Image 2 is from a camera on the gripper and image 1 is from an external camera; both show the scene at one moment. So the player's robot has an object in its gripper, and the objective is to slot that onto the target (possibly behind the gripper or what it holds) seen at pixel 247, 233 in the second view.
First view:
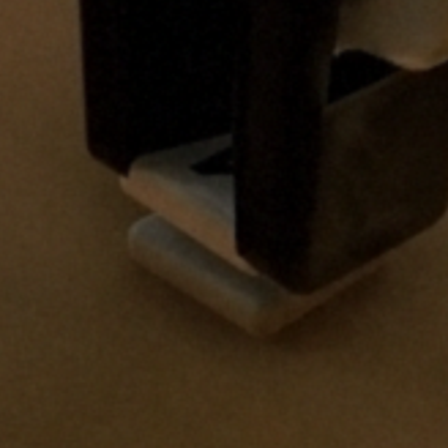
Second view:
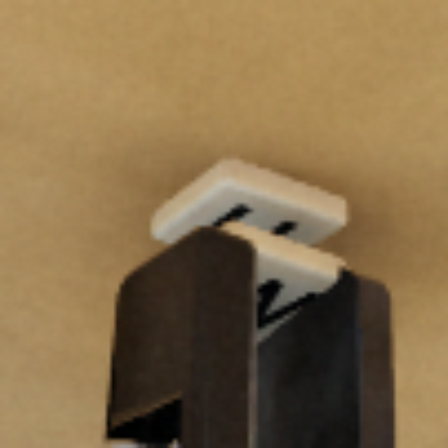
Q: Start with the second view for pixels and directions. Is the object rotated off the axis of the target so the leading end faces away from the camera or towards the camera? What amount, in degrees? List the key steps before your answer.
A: Leading end at (247, 275)
10 mm back along its center line: (255, 341)
If it were straight, that would be at (244, 347)
The difference has a component of 4.6 px towards the camera
At about 3.02 px/mm, that's 4.6 / 3.02 = 1.5 mm
Its rear end leans asin(1.5 / 10) = 9° that way, so its leading end points away from the camera
Answer: 9 degrees away

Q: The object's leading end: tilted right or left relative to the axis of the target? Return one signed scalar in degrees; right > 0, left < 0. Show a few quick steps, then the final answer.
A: Leading end at (247, 275)
10 mm back along its center line: (255, 341)
If it were straight, that would be at (244, 347)
The difference has a component of 10.0 px right
At about 8.12 px/mm, that's 10.0 / 8.12 = 1.2 mm
Its rear end leans asin(1.2 / 10) = 7° that way, so its leading end points left
Answer: -7

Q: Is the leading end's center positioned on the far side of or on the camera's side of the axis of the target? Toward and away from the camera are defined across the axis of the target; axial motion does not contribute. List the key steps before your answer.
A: The second view: leading end at (247, 275), target at (247, 233)
The first view: leading end at (257, 211), target at (264, 225)
Let g be the gap along the axis, d the offset away from the second view's camera, and s the offset to the right in the second view
s ≈ 0.0 mm
In the second view it looks 5.4 mm out along the axis: 0.89 g + 0.47 d = 5.4
In the first view it looks 1.3 mm out along the axis: 0.81 g - 0.58 d - 0.12 s = 1.3
Solving: g = 4.2 mm, d = 3.6 mm
Answer: far side
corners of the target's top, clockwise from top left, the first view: (121, 223), (265, 151), (401, 227), (262, 311)
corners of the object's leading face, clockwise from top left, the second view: (145, 291), (229, 214), (349, 257), (262, 327)
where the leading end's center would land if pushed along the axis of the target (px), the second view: (247, 246)
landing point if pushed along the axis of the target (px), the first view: (256, 247)

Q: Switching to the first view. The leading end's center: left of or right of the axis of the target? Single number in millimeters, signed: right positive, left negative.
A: -0.7

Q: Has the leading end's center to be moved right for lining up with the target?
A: yes
